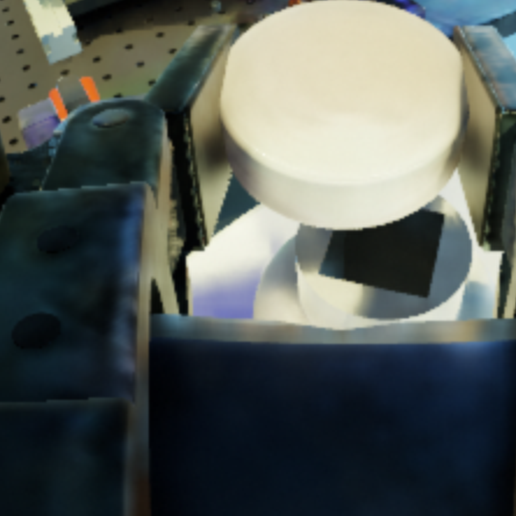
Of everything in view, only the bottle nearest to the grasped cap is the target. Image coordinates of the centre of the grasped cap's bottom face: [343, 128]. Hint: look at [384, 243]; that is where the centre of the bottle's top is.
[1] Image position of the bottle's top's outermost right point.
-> [473, 246]
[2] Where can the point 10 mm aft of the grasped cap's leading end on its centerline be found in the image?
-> [344, 86]
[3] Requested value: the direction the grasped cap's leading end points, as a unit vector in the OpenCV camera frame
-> [-0.03, 0.64, 0.76]
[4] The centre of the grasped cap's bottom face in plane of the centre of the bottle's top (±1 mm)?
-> no
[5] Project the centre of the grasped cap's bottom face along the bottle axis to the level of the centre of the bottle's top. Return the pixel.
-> [342, 230]
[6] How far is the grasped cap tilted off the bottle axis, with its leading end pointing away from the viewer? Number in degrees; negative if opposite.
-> 7
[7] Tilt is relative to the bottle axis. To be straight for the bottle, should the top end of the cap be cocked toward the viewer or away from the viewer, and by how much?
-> Away from the viewer, 7°
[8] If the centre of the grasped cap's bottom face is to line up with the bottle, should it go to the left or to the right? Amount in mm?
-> right, 8.4 mm
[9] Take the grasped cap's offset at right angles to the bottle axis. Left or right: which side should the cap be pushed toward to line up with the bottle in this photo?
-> right
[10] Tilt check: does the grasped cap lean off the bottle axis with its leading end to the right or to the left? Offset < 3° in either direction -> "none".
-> none
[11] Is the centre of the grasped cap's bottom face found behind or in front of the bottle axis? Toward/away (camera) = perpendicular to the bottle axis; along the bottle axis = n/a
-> behind
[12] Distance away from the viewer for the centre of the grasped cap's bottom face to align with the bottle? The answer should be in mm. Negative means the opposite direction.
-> -2.6
